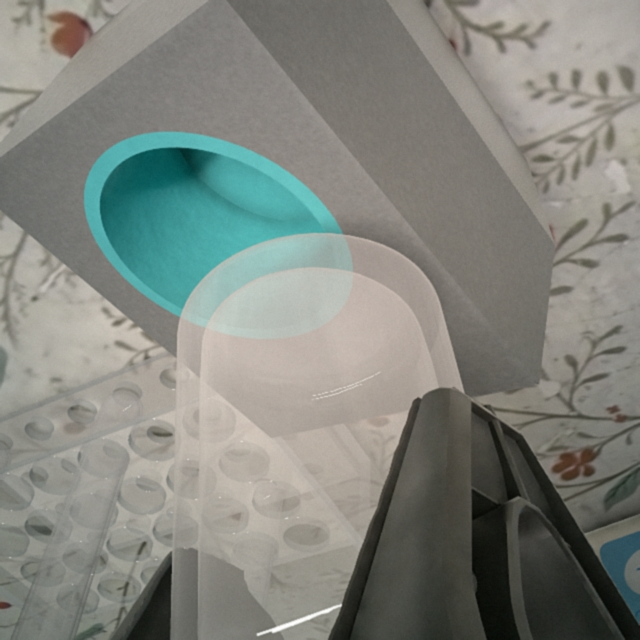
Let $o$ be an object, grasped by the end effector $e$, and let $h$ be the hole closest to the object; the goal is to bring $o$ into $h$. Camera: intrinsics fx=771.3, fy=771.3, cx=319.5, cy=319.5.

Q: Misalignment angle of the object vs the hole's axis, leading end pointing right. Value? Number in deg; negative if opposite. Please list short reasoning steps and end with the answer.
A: Leading end at (308, 315)
30 mm back along its center line: (328, 475)
If it were straight, that would be at (251, 472)
The difference has a component of 69.7 px right
At about 6.98 px/mm, that's 69.7 / 6.98 = 10.0 mm
Its back end leans asin(10.0 / 30) = 19° that way, so its leading end points left
Answer: -19

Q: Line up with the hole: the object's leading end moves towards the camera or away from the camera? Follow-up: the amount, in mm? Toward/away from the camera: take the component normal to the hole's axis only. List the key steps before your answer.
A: Leading end at (308, 315), hole at (216, 248)
Gap along the axis ≈ 11.1 mm
Pushed straight in, it lands at (325, 267)
Its miss has a component of 26.1 px towards the camera
Scale that way ≈ 3.64 px/mm
Offset = 26.1 / 3.64 = 7.2 mm
Answer: 7.2 mm away

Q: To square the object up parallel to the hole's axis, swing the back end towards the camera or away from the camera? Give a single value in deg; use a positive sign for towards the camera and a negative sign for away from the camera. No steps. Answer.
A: -8

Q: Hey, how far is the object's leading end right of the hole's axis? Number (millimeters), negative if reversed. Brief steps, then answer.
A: Leading end at (308, 315), hole at (216, 248)
Gap along the axis ≈ 11.1 mm
Pushed straight in, it lands at (325, 267)
Its miss has a component of 108.1 px right
Scale that way ≈ 5.65 px/mm
Offset = 108.1 / 5.65 = 19.1 mm
Answer: 19.1

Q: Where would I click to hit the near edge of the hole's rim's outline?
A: (244, 163)

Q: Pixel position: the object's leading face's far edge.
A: (277, 384)

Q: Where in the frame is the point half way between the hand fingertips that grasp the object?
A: (328, 511)

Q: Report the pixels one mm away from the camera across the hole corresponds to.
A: 3.5

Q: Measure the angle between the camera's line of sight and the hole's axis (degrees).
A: 51

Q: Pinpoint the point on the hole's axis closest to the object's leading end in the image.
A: (194, 293)
